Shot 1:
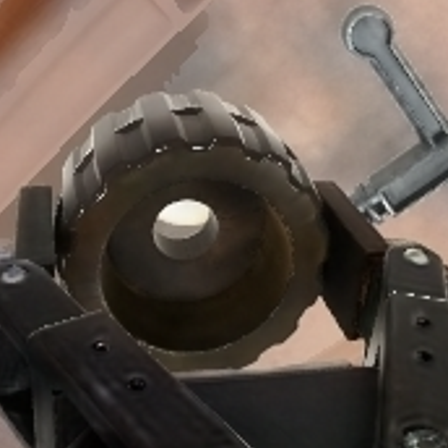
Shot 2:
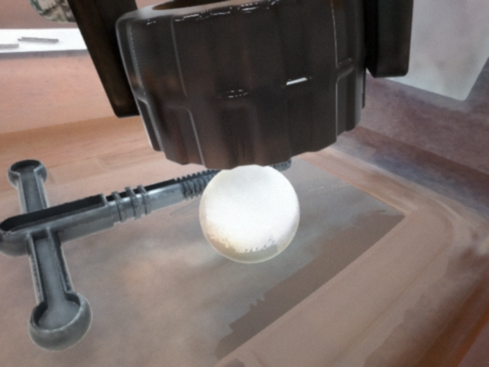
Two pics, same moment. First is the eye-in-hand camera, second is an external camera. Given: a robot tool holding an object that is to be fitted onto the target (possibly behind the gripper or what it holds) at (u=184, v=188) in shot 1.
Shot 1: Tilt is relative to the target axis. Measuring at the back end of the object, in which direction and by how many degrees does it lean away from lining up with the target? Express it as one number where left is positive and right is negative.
-9.2°

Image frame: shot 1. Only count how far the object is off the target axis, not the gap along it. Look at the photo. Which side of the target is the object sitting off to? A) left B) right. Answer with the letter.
A

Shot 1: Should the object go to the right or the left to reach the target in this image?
The right

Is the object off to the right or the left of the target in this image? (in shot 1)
The left

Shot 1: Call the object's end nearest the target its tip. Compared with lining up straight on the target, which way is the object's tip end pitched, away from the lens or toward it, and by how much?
Away from the lens, 2.6°

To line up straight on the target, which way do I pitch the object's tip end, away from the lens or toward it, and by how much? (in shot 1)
Toward the lens, 2.6°

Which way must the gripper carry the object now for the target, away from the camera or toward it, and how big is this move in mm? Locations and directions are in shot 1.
Away from the camera, 4 mm.

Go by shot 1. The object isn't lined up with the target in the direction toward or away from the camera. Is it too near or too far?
Too near

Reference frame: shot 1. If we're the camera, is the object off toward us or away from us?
toward us
